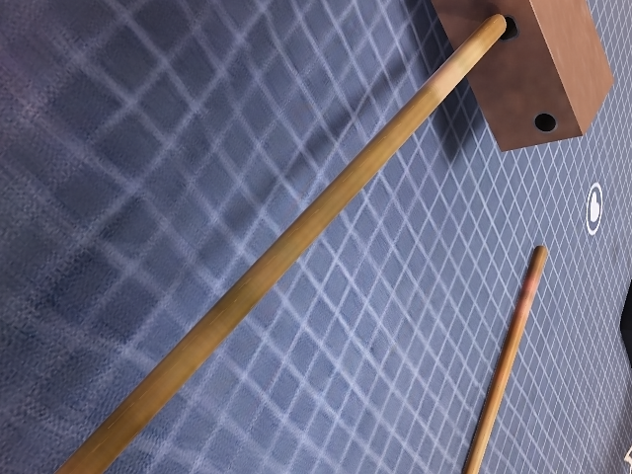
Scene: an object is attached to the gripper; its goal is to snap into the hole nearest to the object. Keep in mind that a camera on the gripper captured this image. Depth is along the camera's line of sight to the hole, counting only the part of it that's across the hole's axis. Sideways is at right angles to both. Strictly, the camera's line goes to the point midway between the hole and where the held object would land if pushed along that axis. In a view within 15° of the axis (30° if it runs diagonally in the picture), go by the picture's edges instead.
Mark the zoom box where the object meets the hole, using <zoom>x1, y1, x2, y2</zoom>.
<zoom>440, 0, 540, 100</zoom>
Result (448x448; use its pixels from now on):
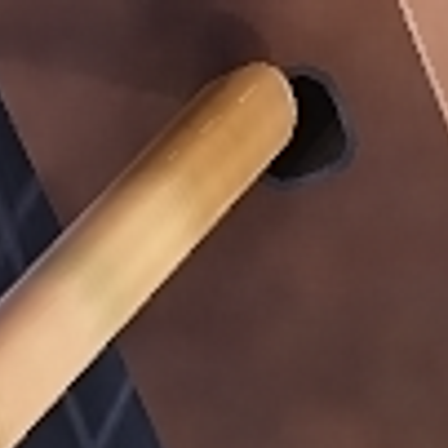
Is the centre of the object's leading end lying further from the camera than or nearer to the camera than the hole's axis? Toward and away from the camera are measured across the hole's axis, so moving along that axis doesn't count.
Nearer
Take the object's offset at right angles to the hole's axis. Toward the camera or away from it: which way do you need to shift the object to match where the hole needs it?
Away
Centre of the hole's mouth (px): [292, 128]
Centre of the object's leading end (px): [261, 97]
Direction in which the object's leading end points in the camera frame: [0.56, -0.62, 0.55]
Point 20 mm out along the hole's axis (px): [195, 241]
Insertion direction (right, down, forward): [0.55, -0.62, 0.56]
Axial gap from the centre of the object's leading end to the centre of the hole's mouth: 5 mm
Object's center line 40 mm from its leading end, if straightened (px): [47, 338]
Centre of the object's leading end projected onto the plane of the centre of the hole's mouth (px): [283, 73]
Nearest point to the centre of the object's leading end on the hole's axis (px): [271, 153]
